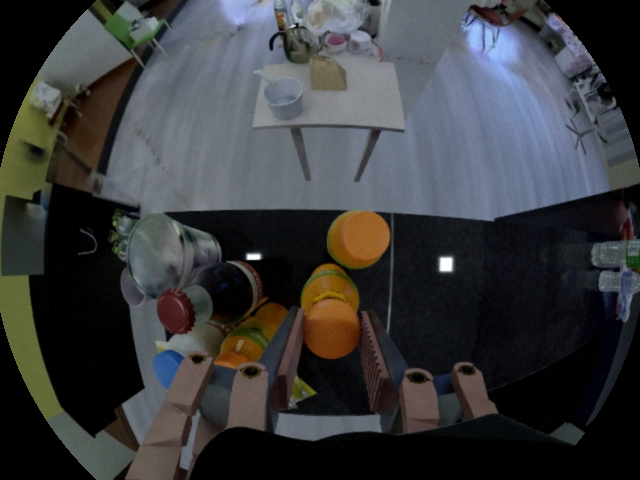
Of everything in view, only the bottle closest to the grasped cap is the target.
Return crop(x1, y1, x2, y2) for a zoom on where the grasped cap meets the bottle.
crop(300, 270, 400, 370)
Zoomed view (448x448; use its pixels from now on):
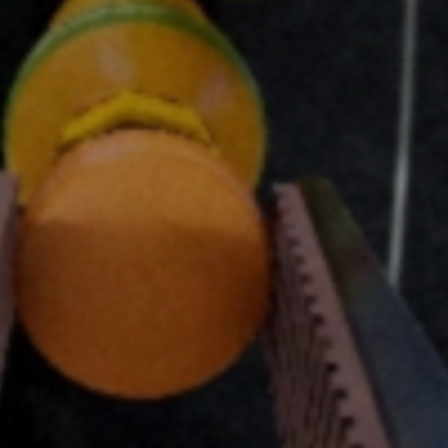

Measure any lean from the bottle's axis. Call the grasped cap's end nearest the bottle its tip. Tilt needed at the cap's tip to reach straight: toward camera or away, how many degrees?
Toward, 6°

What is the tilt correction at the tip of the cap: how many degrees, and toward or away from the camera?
6° toward the camera

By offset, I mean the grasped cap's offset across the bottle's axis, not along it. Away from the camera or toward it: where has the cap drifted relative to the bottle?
Away from it

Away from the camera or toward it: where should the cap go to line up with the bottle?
Toward it
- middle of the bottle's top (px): (138, 201)
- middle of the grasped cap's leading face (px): (140, 249)
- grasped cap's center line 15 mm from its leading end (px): (142, 276)
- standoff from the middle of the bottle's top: 9.0 mm
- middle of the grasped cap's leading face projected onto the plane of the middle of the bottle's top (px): (139, 229)
